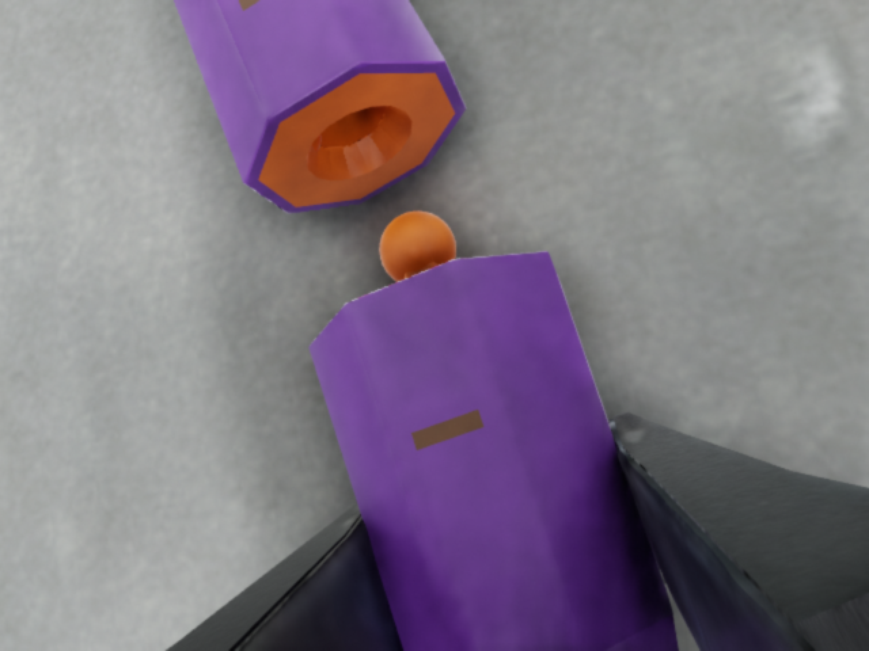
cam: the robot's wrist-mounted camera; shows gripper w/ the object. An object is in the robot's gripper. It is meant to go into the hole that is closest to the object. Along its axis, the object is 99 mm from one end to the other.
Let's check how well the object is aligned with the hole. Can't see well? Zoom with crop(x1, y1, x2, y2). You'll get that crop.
crop(20, 0, 540, 520)
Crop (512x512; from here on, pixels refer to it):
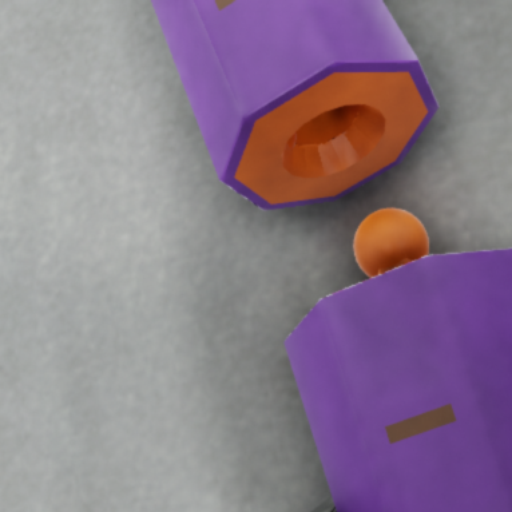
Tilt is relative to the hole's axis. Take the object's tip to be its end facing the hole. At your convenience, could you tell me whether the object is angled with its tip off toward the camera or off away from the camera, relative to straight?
Away
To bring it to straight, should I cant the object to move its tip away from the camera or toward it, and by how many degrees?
Tip toward the camera, 2°
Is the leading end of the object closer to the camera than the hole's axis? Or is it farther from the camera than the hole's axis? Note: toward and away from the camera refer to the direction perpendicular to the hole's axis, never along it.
closer
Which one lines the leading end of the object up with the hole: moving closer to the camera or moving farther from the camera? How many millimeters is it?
farther, 1.5 mm
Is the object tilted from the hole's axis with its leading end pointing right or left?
right
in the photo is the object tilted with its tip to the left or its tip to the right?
right
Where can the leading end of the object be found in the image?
(380, 213)
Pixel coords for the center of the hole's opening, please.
(334, 142)
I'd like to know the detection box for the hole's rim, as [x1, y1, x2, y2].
[283, 106, 383, 175]
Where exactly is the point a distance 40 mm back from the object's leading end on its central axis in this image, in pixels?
(468, 479)
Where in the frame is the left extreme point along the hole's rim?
(286, 167)
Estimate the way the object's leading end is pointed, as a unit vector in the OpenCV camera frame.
[-0.30, -0.92, 0.26]
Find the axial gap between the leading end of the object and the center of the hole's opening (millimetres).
14.6 mm
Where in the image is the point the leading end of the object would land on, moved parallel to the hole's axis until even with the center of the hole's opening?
(340, 133)
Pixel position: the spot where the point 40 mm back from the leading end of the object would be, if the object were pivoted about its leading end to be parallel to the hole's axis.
(506, 464)
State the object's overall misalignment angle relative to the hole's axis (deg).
8 degrees
